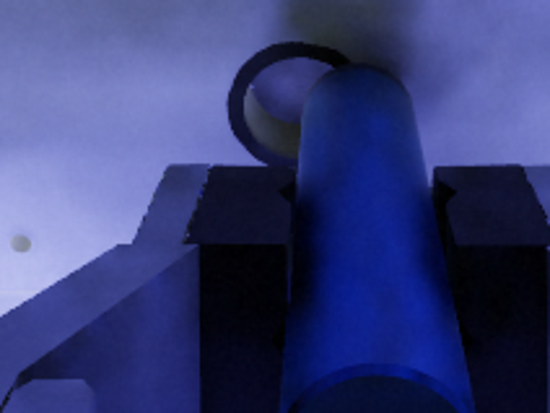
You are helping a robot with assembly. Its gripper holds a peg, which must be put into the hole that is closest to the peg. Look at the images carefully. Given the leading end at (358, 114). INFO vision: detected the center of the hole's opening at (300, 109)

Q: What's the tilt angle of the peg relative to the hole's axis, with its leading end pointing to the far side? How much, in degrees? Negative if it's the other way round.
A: +6
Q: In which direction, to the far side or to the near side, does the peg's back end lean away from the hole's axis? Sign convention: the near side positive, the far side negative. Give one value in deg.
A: +6
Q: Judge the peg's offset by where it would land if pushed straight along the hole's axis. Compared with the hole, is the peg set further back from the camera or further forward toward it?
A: Further forward
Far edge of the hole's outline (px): (301, 159)
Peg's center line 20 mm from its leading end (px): (363, 206)
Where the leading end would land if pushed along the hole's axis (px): (357, 102)
